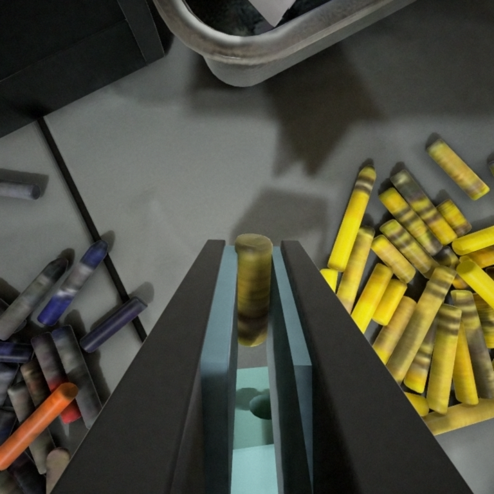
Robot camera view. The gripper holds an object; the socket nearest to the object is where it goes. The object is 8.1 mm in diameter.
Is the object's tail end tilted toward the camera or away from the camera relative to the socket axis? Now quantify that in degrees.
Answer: Toward, 15°
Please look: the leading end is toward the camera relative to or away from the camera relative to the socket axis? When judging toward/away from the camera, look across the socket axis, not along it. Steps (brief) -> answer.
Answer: Leading end at (251, 339), socket at (267, 406)
Gap along the axis ≈ 19.0 mm
Pushed straight in, it lands at (249, 406)
Its miss has a component of 1.6 px toward the camera
Scale that way ≈ 2.63 px/mm
Offset = 1.6 / 2.63 = 0.6 mm
Answer: Toward
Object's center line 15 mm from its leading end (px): (252, 288)
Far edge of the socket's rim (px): (267, 394)
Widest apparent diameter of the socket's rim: 37 px
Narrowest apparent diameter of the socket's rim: 25 px
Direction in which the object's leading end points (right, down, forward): [-0.02, 0.91, 0.42]
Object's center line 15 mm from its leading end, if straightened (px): (252, 281)
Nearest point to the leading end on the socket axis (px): (269, 338)
